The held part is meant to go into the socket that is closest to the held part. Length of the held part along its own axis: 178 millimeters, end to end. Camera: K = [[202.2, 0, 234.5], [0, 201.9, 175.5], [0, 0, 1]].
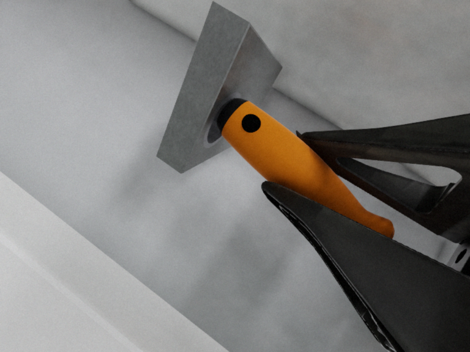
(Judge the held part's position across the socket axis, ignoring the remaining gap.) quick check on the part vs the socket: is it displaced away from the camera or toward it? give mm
toward the camera, 7.5 mm
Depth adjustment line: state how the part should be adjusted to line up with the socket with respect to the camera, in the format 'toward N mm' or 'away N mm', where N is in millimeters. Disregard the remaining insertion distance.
away 7.5 mm
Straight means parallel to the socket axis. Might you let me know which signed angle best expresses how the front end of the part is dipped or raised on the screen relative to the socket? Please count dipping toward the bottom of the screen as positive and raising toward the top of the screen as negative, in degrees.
-7.4°
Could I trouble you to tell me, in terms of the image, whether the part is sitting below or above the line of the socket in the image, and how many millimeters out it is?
Above, 5.7 mm
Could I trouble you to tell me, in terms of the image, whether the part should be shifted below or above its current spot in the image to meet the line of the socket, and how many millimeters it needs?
Below, 5.7 mm
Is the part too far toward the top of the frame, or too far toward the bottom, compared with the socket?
Too far toward the top
